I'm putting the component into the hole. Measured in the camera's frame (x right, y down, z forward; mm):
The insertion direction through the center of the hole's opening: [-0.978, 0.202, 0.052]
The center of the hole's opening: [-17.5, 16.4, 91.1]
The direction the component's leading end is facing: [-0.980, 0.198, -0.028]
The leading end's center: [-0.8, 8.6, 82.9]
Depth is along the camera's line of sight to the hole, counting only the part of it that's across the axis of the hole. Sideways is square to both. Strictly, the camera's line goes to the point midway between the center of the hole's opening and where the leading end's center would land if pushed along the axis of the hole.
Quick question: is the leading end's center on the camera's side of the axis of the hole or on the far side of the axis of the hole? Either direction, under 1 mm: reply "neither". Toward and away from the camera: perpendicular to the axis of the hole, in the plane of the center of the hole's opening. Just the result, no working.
camera's side
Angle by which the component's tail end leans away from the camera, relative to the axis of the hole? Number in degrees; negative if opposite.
4.6
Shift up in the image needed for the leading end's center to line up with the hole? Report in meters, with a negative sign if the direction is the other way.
-0.003
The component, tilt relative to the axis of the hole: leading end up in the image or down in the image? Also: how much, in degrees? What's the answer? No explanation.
down, 0.3°
